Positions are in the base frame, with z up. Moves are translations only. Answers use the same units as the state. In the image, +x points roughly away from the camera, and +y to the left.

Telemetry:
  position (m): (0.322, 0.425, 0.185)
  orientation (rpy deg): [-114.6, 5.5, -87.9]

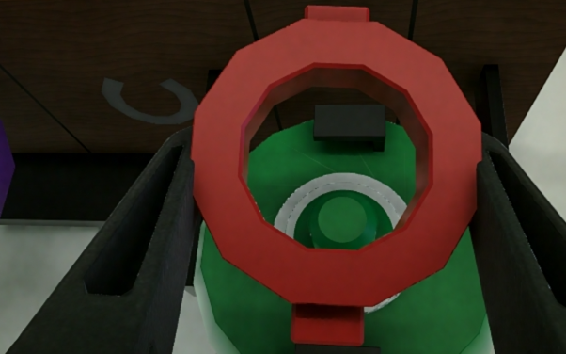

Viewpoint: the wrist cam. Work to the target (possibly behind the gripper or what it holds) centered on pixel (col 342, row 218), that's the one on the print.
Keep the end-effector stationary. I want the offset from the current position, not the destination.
(0.000, 0.000, 0.000)
